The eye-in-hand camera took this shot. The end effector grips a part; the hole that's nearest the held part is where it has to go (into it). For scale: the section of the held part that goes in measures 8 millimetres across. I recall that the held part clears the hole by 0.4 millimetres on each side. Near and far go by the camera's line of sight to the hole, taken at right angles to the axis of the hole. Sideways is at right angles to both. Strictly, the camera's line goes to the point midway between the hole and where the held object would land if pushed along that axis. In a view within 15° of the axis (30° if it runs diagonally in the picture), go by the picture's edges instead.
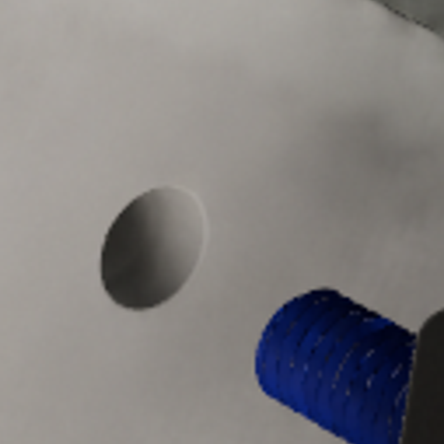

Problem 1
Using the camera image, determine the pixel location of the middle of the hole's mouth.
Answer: [155, 249]
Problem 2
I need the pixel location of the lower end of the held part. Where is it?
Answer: [301, 342]
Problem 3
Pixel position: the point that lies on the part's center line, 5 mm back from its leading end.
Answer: [353, 372]
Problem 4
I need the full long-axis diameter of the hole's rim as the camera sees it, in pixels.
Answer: 130 px
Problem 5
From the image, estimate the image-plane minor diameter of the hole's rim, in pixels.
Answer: 91 px
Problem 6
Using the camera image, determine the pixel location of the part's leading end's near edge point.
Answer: [263, 321]
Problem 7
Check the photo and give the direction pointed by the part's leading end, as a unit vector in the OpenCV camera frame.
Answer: [-0.72, -0.37, 0.58]
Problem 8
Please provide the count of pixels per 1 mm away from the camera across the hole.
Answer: 10.3
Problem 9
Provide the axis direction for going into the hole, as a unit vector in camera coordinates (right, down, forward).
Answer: [-0.73, -0.37, 0.58]
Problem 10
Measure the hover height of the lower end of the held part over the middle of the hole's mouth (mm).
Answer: 17 mm
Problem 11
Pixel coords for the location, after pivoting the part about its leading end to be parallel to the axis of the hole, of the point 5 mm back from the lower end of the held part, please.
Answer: [353, 372]
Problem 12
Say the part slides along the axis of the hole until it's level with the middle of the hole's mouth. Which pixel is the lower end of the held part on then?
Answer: [134, 248]
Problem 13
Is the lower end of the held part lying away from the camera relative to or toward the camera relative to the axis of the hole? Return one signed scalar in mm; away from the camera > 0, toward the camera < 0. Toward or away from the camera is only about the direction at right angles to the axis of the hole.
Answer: -2
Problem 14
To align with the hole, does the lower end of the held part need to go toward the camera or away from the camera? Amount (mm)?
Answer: Away, 2 mm
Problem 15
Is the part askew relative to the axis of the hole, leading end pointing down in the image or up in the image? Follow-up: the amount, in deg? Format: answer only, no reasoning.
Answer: 0°
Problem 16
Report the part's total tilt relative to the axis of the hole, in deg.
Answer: 0°
